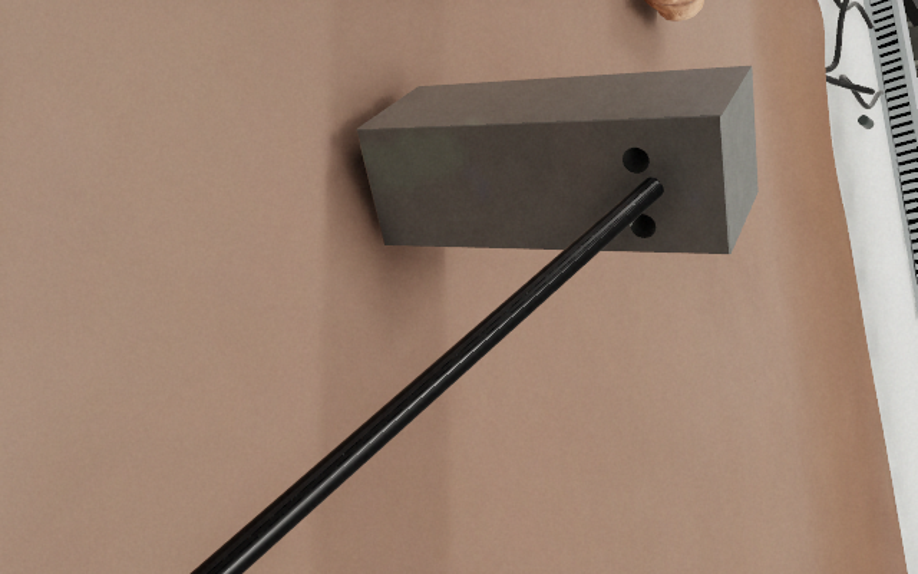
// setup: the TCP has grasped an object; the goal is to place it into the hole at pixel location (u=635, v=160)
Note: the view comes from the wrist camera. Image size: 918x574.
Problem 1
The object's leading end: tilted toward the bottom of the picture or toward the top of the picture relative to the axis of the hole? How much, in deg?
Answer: 7° up

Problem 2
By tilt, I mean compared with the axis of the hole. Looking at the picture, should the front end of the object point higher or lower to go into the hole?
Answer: lower

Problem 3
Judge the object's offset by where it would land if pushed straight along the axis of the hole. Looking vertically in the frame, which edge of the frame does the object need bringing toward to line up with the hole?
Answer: The top edge

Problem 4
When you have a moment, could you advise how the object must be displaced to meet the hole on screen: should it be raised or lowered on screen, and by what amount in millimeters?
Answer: Raised, 4 mm
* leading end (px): (653, 187)
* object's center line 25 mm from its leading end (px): (599, 235)
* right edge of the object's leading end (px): (663, 191)
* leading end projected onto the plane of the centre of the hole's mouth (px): (658, 179)
